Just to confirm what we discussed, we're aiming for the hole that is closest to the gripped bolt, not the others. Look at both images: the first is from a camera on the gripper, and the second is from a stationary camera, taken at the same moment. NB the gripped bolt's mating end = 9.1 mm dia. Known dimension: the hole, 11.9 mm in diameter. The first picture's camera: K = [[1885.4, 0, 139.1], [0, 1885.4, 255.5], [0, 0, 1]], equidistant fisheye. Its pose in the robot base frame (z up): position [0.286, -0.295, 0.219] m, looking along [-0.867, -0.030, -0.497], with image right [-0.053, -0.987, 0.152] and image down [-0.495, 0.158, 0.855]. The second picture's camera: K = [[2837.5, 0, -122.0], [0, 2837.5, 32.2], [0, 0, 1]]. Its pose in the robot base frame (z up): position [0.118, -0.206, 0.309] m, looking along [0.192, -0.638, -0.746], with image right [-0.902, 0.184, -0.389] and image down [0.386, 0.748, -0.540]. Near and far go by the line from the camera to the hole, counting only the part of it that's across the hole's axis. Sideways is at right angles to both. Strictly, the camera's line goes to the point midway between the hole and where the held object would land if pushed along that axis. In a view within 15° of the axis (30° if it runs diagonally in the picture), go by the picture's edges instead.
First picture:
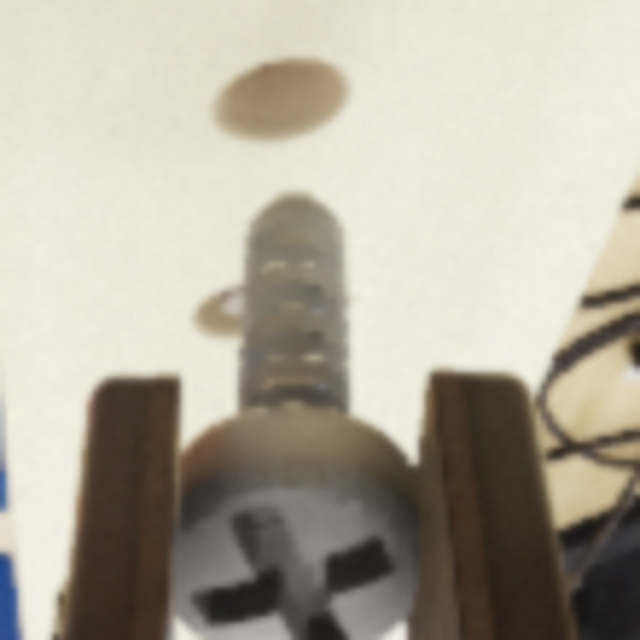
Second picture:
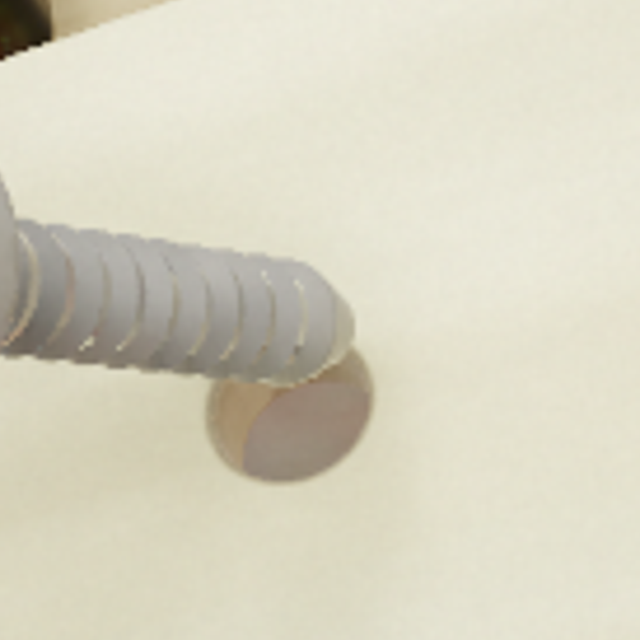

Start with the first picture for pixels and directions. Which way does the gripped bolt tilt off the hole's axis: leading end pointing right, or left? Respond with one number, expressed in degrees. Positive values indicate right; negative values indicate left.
7
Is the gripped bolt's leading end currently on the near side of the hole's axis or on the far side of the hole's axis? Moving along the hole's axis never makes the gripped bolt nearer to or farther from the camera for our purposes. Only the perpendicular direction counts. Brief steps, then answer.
The first picture: leading end at (295, 216), hole at (282, 102)
The second picture: leading end at (324, 327), hole at (288, 404)
Let g be the gap along the axis, d the offset away from the first picture's camera, and s the offset to the right in the first picture
s ≈ -1.2 mm
In the first picture it looks 10.5 mm out along the axis: 0.83 g + 0.55 d = 10.5
In the second picture it looks 5.2 mm across the axis (right is positive): 1.0 d + 0.08 s = 5.2
Solving: g = 9.1 mm, d = 5.3 mm
Final answer: Far side
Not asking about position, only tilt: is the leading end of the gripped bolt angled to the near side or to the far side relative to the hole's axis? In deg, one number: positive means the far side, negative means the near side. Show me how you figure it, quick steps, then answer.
If it were straight, the gripped bolt would be seen about 60° from end-on
It's seen about 31° from end-on
Its tail end leans 60 - 31 = 29° to the near side, so its leading end points to the far side
Final answer: 29
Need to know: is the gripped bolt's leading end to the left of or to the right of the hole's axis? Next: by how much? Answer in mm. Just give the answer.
Left, 1.2 mm
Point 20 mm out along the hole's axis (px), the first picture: (326, 290)
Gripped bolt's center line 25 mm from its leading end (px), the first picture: (294, 375)
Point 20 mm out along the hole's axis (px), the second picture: (207, 277)
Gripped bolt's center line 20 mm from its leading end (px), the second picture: (140, 303)
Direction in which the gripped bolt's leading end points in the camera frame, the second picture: [0.73, 0.15, 0.67]
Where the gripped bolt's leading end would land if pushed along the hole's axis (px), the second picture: (357, 383)
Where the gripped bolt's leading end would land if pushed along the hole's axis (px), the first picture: (277, 135)
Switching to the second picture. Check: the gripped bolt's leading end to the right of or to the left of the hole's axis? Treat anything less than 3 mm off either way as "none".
Right
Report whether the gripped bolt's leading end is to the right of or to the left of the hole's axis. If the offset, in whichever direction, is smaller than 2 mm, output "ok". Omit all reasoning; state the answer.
Right
